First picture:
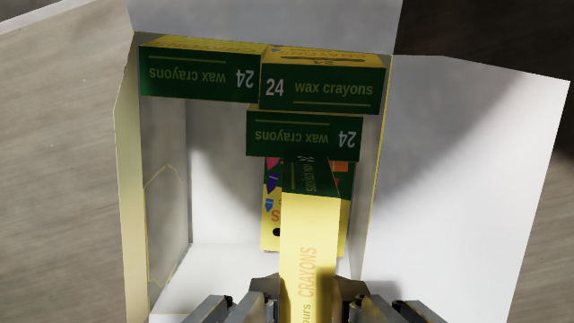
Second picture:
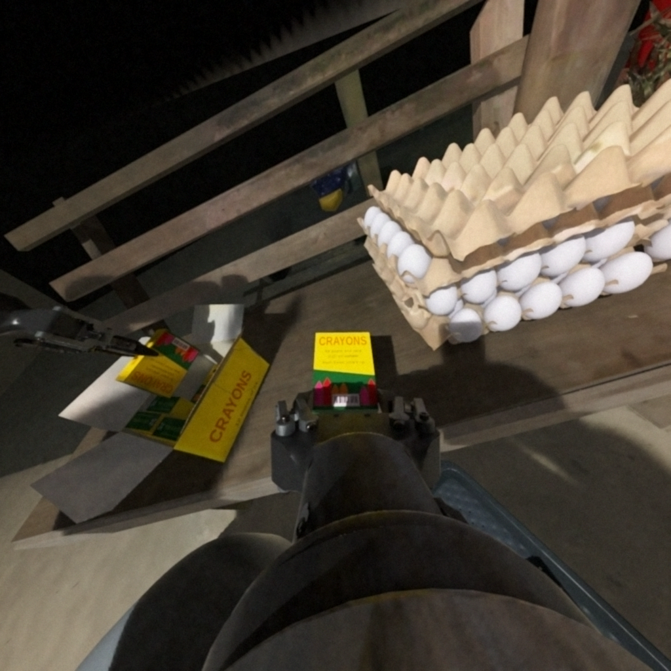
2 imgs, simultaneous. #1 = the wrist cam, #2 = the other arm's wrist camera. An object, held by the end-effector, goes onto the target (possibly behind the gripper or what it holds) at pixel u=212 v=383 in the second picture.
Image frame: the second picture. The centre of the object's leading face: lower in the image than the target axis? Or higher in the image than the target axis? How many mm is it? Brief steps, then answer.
Leading end at (182, 371), target at (212, 383)
Gap along the axis ≈ 68.6 mm
Pushed straight on, it lands at (210, 388)
Its miss has a component of 5.7 px toward the bottom of the picture
Scale that way ≈ 0.55 px/mm
Offset = 5.7 / 0.55 = 10.4 mm
So: 10.4 mm lower
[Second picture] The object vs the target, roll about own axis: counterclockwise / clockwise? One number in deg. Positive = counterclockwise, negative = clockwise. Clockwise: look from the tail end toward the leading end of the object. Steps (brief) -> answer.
Across its leading end, its midline runs from (165, 397) to (196, 349)
Matched to the target, that would run from (164, 397) to (197, 349)
So it's rolled about 2° counterclockwise
So: +2
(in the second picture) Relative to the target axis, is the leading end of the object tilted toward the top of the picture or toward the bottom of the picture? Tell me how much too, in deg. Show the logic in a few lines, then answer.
Leading end at (182, 371)
50 mm back along its center line: (154, 358)
If it were straight, that would be at (155, 356)
The difference has a component of 1.9 px toward the bottom of the picture
At about 0.72 px/mm, that's 1.9 / 0.72 = 2.6 mm
Its tail end leans asin(2.6 / 50) = 3° that way, so its leading end points toward the top of the picture
So: 3 degrees up
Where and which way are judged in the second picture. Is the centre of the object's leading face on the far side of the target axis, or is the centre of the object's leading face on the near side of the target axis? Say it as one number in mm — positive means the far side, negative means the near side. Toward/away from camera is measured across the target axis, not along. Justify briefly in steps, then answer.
The second picture: leading end at (182, 371), target at (212, 383)
The first picture: leading end at (301, 228), target at (306, 200)
Let g be the gap along the axis, d the offset away from the second picture's camera, and s the offset downward in the second picture
s ≈ 10.4 mm
In the second picture it looks 54.2 mm out along the axis: 0.84 g + 0.53 d - 0.01 s = 54.2
In the first picture it looks -2.7 mm across the axis (right is positive): 0.94 d + 0.35 s = -2.7
Solving: g = 68.9 mm, d = -6.7 mm
So: -6.7
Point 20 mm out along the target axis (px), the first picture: (306, 211)
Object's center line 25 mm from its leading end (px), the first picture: (301, 247)
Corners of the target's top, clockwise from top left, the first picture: (265, 137), (358, 145), (343, 256), (258, 249)
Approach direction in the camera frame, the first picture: [0.04, -0.34, 0.94]
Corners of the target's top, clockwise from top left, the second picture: (214, 364), (236, 364), (210, 406), (188, 403)
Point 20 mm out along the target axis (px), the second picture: (205, 378)
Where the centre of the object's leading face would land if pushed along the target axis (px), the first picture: (302, 185)
